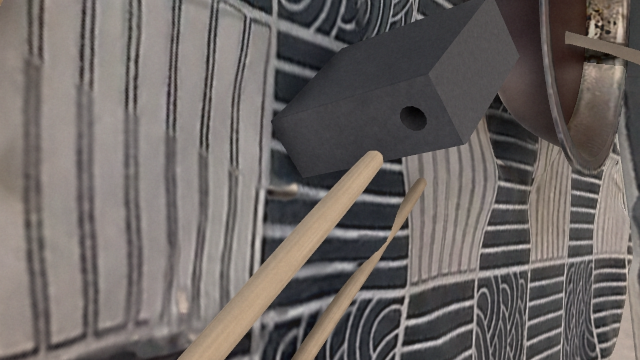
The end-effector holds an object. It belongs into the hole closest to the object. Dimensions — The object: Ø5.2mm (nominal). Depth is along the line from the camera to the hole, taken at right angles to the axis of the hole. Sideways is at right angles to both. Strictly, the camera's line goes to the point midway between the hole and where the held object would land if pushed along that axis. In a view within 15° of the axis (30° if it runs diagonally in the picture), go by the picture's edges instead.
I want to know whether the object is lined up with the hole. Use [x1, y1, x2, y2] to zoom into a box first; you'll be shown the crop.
[280, 0, 510, 230]
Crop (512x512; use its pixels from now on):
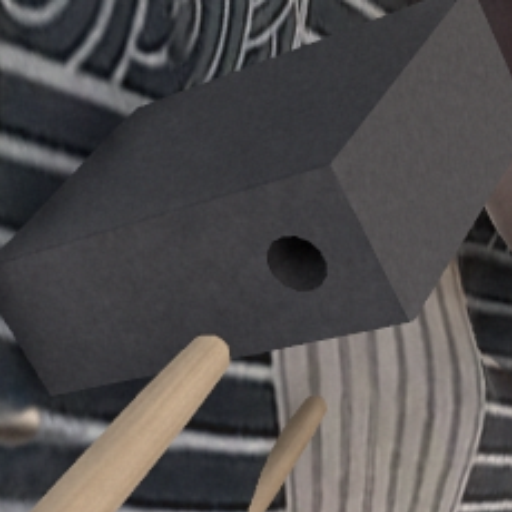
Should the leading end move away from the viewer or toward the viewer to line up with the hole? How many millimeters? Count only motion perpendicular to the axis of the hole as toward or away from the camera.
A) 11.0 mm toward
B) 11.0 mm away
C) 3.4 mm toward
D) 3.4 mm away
D
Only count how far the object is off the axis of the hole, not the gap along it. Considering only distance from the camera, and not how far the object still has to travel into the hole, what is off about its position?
It is too close to the camera
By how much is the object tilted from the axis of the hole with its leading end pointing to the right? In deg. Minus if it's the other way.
3
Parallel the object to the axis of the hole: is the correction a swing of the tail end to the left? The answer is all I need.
No
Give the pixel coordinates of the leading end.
x=215, y=348
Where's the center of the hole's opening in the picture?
x=296, y=263
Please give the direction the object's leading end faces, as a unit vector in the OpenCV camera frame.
[0.52, -0.56, 0.64]
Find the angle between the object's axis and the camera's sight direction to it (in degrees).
45
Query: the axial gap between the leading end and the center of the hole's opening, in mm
19.9
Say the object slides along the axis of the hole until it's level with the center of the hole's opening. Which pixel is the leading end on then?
x=301, y=234
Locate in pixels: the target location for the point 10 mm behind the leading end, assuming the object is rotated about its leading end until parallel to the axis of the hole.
x=165, y=414
